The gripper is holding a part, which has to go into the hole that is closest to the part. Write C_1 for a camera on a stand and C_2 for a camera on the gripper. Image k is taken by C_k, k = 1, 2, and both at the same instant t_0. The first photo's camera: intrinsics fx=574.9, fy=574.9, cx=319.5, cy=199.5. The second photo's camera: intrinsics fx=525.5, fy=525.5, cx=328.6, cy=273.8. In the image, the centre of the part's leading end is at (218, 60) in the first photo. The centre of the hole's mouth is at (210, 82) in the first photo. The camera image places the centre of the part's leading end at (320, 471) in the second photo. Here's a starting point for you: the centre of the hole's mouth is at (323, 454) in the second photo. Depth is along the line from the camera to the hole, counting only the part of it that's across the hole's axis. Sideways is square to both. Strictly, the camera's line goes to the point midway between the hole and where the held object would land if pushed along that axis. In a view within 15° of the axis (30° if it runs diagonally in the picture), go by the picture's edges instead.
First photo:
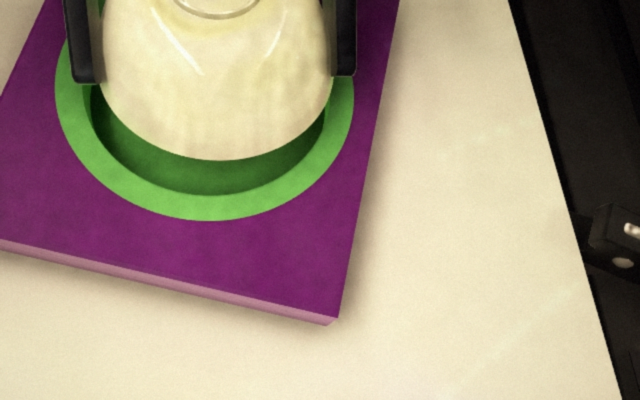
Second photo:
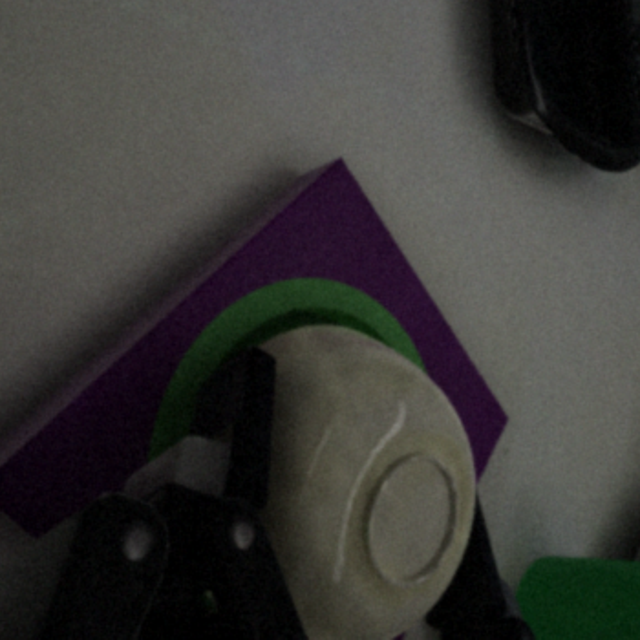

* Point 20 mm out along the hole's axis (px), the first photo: (209, 51)
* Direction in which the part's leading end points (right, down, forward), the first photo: [-0.13, 0.42, 0.90]
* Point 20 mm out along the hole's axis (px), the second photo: (369, 464)
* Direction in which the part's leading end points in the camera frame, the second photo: [-0.59, 0.03, 0.81]
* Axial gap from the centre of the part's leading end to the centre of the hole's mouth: 5.6 mm
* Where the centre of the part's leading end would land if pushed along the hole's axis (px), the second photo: (308, 468)
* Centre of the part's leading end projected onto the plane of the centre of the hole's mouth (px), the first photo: (218, 69)

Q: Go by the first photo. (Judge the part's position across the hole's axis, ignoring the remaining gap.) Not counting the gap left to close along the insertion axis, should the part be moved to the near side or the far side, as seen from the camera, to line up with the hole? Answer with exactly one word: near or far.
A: near

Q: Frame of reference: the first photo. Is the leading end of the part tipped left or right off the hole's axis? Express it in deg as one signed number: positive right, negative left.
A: 1

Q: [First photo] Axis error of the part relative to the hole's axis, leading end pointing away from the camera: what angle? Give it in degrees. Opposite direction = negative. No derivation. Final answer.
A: -6

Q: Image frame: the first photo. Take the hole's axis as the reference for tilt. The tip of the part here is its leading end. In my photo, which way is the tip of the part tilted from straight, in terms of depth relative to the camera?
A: Toward the camera

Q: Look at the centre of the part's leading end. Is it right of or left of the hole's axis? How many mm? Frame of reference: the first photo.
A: Right, 3.1 mm

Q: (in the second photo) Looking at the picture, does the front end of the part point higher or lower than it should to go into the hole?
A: higher

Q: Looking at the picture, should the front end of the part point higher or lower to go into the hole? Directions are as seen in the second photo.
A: lower
